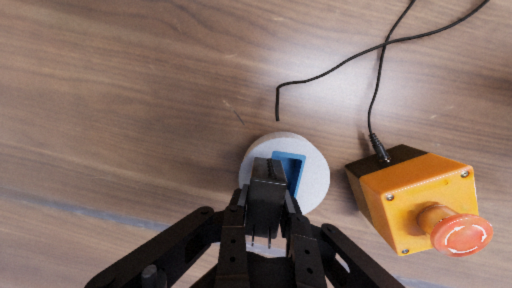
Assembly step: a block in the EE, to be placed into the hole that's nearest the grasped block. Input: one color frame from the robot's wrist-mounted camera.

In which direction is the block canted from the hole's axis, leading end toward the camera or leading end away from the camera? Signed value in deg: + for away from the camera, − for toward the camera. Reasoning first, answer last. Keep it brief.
If it were straight, the block would be seen about 30° from end-on
It's seen about 31° from end-on
Its back end leans 31 - 30 = 1° away from the camera, so its leading end points toward the camera
Answer: -1
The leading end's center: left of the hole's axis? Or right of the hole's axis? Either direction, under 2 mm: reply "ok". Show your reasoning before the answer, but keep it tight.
Leading end at [264, 181], hole at [283, 181]
Gap along the axis ≈ 4.5 mm
Pushed straight in, it lands at [264, 179]
Its miss has a component of 18.8 px left
Scale that way ≈ 0.9 px/mm
Offset = 18.8 / 0.9 = 20.9 mm
Answer: Left
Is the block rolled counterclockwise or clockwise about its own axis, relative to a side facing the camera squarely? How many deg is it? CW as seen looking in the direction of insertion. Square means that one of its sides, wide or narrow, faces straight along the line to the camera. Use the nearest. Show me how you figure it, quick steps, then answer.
Across its leading end, its midline runs from [251, 179] to [277, 183]
Square to the camera, that would run from [251, 181] to [277, 181]
So it's rolled about 8° clockwise
Answer: 8° clockwise
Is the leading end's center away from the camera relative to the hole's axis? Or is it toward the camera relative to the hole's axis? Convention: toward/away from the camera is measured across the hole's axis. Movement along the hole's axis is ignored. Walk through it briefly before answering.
Leading end at [264, 181], hole at [283, 181]
Gap along the axis ≈ 4.5 mm
Pushed straight in, it lands at [264, 179]
Its miss has a component of 3.9 px toward the camera
Scale that way ≈ 0.8 px/mm
Offset = 3.9 / 0.8 = 4.9 mm
Answer: Toward
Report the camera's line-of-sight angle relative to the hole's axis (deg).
31
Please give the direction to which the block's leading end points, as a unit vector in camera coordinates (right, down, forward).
[0.05, -0.29, 0.96]
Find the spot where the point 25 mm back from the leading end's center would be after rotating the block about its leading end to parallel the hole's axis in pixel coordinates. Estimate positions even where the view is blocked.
[263, 195]
